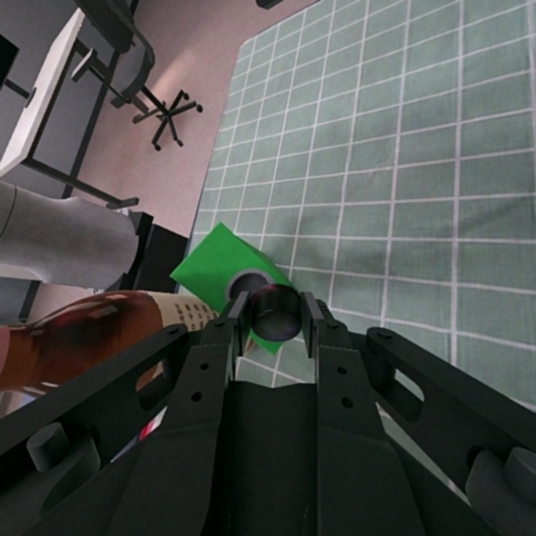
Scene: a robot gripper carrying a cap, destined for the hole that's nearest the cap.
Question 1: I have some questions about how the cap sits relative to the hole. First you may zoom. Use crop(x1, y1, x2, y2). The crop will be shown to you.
crop(200, 250, 330, 380)
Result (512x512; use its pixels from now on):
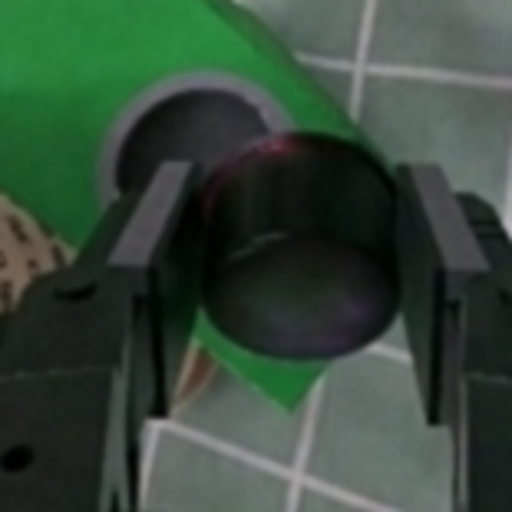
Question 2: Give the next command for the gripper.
Swing the cap's rear end 13 deg right and 32 deg up in the image, pivoting on its leading end. Shift the cap 12.7 mm left. Then guide it straight in.
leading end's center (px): x=299, y=204
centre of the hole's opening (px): x=204, y=175
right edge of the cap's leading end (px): x=396, y=214
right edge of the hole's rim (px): x=289, y=171
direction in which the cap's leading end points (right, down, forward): [0.03, -0.59, 0.81]
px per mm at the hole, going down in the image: 4.9
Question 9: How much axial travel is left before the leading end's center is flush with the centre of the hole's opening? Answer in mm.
Hard to tell from nearly end-on: about 19 to 35 mm. A side view would help.
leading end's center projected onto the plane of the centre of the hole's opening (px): x=265, y=171
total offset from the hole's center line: 12.7 mm
